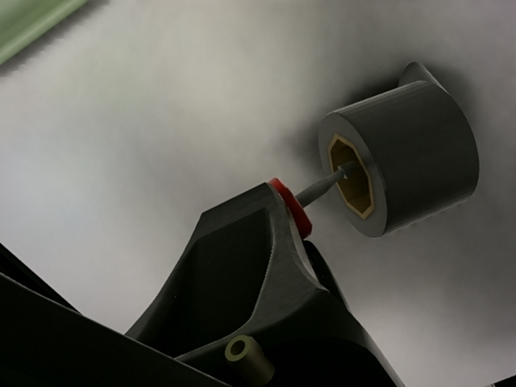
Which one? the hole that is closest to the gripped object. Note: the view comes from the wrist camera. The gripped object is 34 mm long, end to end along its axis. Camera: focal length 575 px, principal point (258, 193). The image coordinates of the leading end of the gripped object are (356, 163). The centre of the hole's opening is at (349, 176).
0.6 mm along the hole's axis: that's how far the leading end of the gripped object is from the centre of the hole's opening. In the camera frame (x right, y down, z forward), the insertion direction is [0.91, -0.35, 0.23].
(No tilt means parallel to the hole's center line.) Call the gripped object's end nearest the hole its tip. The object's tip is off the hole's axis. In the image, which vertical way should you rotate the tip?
Down
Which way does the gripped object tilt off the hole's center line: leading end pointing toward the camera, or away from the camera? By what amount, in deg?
9.7° toward
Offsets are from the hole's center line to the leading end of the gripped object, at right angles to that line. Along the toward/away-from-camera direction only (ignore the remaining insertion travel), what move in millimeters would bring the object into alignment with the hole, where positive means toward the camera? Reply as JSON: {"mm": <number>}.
{"mm": -8.7}
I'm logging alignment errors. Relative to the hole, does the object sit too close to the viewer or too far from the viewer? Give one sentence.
It sits too close to the viewer.
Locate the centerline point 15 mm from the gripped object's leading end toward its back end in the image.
(309, 194)
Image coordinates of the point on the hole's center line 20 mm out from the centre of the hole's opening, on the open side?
(286, 201)
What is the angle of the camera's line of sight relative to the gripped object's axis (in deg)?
76.5
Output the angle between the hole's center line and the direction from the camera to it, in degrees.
67.5
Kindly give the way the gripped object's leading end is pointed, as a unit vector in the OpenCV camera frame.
[0.83, -0.56, 0.07]
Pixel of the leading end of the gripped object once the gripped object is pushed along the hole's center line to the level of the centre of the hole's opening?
(357, 162)
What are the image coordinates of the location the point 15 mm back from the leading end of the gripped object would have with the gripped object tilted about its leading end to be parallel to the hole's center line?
(306, 182)
